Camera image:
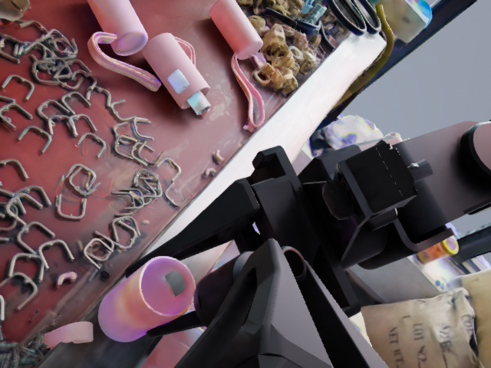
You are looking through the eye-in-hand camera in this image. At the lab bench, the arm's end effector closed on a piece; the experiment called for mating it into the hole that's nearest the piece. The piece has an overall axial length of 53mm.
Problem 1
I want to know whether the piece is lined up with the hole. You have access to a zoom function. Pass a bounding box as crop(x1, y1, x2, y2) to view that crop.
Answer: crop(110, 148, 330, 368)
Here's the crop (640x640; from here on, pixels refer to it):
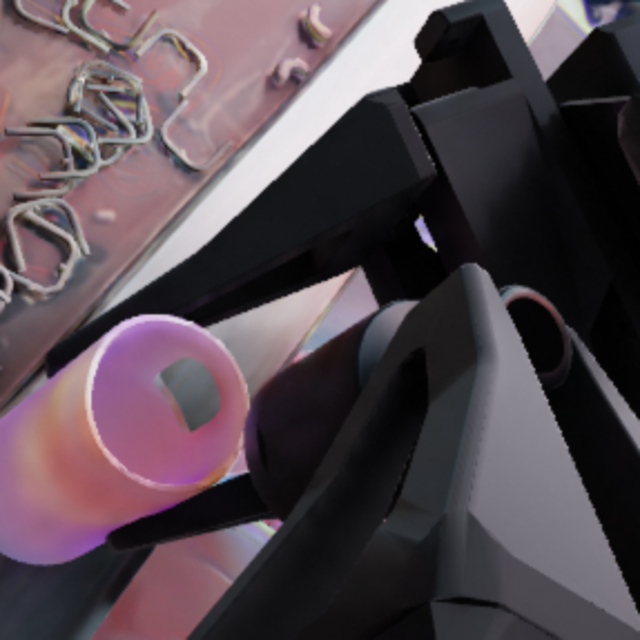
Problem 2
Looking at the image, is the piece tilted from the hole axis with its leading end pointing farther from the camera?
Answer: no
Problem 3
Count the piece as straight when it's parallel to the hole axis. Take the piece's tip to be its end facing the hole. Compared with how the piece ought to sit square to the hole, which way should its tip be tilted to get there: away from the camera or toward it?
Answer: Away from the camera
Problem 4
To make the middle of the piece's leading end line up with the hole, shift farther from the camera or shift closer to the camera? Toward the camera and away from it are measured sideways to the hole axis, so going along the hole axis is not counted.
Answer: closer
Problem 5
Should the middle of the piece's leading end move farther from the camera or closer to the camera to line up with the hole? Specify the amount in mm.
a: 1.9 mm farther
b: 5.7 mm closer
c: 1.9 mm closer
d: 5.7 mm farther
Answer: b
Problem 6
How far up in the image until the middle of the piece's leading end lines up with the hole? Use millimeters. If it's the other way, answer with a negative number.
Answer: 19.0
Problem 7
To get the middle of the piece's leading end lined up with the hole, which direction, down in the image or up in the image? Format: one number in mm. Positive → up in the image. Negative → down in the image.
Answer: 19.0
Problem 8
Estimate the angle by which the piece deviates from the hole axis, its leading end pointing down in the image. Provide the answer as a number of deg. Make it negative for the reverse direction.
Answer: 1
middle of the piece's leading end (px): (316, 452)
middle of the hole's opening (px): (170, 401)
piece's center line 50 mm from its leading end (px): (520, 342)
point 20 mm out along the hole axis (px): (225, 364)
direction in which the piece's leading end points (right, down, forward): [-0.58, 0.47, 0.67]
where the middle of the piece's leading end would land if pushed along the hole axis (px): (248, 487)
